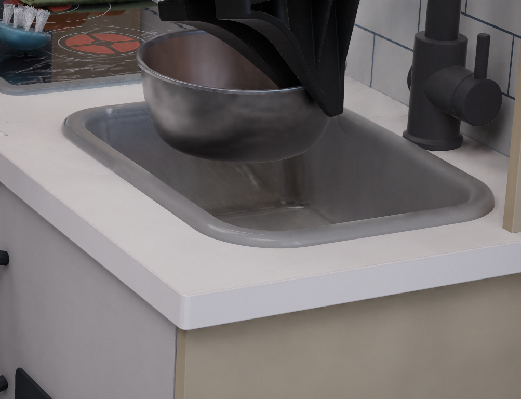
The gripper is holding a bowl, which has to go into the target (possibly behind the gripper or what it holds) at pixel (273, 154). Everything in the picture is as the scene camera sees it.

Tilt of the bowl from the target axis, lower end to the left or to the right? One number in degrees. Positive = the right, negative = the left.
1
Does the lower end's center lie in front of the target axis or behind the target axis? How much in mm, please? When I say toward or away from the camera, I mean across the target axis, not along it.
Behind, 0.7 mm
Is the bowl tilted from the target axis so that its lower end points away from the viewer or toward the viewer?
Away
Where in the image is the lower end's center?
(238, 139)
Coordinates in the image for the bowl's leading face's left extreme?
(163, 136)
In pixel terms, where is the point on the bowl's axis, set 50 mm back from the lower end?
(241, 56)
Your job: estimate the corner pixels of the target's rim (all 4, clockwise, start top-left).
(64, 113), (298, 88), (502, 198), (241, 237)
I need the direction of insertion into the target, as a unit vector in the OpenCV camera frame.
[-0.05, 0.94, 0.34]
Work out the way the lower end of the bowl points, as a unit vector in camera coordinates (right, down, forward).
[-0.04, 0.93, 0.36]
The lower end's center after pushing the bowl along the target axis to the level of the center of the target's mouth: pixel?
(237, 151)
